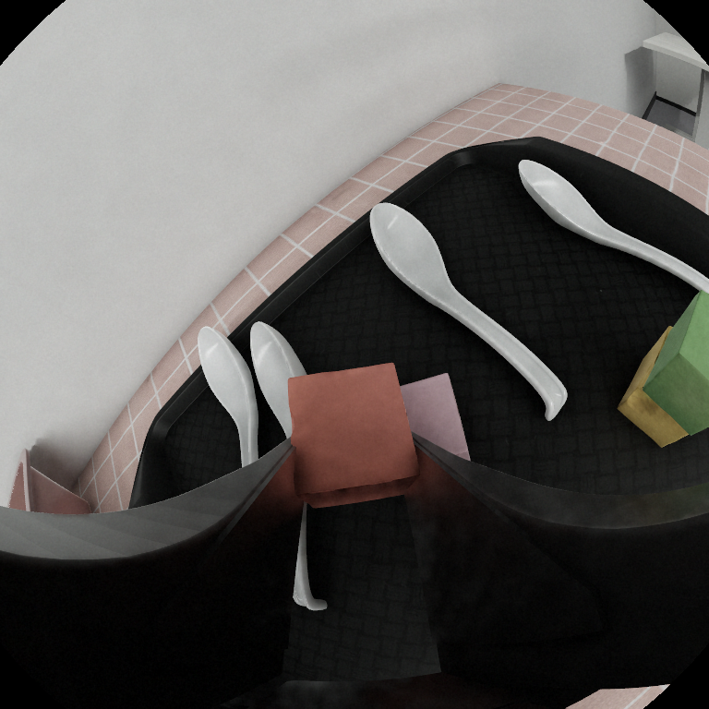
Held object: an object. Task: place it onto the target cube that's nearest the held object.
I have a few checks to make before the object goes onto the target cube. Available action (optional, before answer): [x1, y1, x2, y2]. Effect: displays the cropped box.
[250, 300, 530, 580]
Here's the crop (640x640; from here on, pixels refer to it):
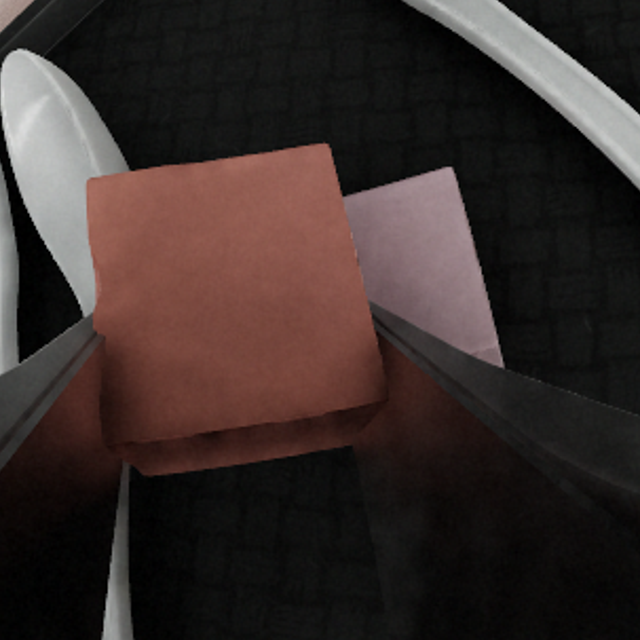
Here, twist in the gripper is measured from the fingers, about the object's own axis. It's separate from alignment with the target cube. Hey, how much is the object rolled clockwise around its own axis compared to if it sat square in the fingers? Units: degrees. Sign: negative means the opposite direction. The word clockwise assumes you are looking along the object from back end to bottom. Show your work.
Across its bottom, its midline runs from (131, 367) to (336, 336)
Square in the fingers, that would run from (131, 355) to (338, 348)
So it's rolled about 7° counterclockwise
So: -7
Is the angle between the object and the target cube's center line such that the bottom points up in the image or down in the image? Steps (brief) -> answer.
Bottom at (234, 353)
30 mm back along its center line: (225, 286)
If it were straight, that would be at (144, 311)
The difference has a component of 22.0 px up in the image
At about 7.7 px/mm, that's 22.0 / 7.7 = 2.9 mm
Its back end leans asin(2.9 / 30) = 6° that way, so its bottom points down in the image
So: Down
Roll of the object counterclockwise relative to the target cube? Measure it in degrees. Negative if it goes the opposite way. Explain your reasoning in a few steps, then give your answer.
Across its bottom, its midline runs from (131, 367) to (336, 336)
Matched to the target cube, that would run from (131, 363) to (337, 340)
So it's rolled about 2° counterclockwise
So: 2
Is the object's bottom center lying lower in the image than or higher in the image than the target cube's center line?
Lower
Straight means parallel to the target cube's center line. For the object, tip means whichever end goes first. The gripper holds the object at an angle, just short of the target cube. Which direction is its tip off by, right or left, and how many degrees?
Left, 20 degrees
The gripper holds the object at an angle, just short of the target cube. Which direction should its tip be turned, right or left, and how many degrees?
Right, 20 degrees
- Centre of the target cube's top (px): (376, 278)
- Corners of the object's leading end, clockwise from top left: (122, 266), (314, 238), (359, 444), (143, 477)
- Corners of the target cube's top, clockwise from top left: (267, 215), (450, 162), (500, 348), (295, 397)
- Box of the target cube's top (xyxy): [267, 162, 500, 397]
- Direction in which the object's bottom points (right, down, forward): [0.03, 0.56, 0.83]
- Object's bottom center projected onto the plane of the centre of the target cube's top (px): (253, 362)
